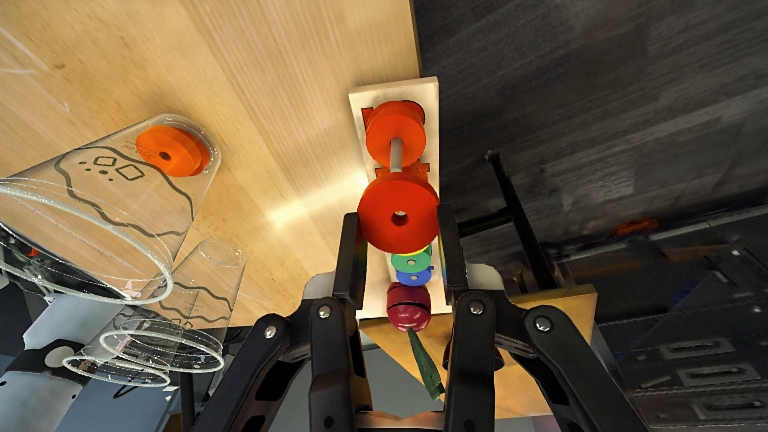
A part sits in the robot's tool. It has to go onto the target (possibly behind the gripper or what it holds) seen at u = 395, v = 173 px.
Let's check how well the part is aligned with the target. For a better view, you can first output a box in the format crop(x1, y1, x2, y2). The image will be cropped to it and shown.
crop(320, 120, 460, 260)
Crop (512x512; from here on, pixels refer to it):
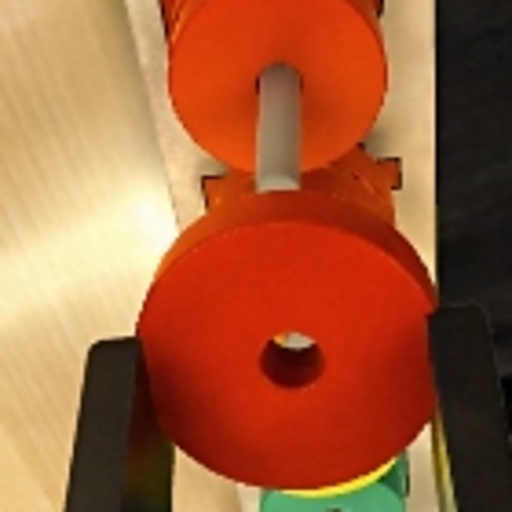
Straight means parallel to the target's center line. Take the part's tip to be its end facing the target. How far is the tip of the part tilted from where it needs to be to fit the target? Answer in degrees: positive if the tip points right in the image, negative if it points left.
+2°
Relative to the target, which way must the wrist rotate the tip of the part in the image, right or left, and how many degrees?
Left, 2 degrees
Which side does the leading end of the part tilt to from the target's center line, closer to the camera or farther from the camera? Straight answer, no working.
farther
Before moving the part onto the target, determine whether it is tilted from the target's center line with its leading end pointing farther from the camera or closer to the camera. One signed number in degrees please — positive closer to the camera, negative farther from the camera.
-15
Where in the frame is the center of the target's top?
[277, 194]
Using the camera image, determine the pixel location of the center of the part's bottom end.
[291, 326]
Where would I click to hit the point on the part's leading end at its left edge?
[146, 321]
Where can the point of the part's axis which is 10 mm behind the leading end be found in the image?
[287, 366]
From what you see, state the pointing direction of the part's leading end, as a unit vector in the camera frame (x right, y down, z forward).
[0.09, -0.49, 0.87]
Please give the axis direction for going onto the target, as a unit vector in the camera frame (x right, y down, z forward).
[0.05, -0.70, 0.71]
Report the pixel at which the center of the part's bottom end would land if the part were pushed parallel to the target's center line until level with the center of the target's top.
[292, 195]
